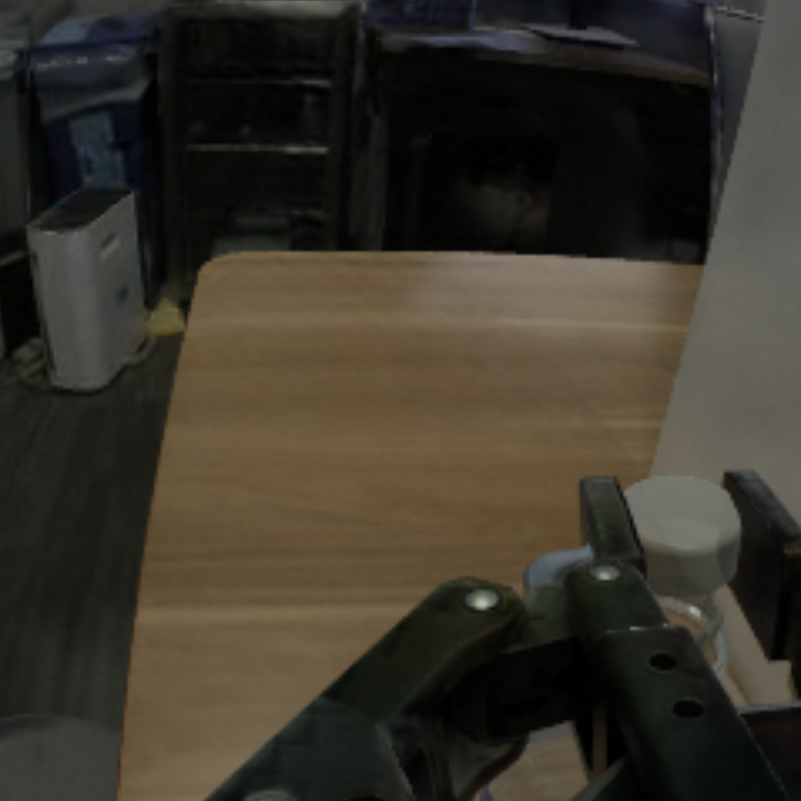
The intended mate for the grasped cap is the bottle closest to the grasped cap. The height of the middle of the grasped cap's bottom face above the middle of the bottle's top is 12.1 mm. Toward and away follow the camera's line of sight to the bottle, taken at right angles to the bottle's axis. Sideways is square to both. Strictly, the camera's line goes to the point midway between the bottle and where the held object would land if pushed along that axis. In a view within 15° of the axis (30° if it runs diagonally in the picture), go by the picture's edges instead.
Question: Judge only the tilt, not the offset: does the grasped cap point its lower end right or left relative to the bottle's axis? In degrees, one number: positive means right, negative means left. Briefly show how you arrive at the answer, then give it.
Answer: Lower end at [674, 555]
10 mm back along its center line: [678, 514]
If it were straight, that would be at [687, 515]
The difference has a component of 9.5 px left
At about 5.24 px/mm, that's 9.5 / 5.24 = 1.8 mm
Its upper end leans asin(1.8 / 10) = 10° that way, so its lower end points right
Answer: 10
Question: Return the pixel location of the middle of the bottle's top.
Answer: [678, 601]
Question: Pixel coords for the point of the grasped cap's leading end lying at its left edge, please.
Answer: [613, 543]
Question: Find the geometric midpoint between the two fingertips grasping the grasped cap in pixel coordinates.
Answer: [668, 514]
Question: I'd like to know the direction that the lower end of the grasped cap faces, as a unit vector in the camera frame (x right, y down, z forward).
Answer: [0.04, 0.82, 0.57]
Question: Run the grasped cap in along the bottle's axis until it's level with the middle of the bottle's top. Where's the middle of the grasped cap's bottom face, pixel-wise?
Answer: [660, 599]
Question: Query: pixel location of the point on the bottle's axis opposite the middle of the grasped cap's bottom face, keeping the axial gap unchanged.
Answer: [694, 558]
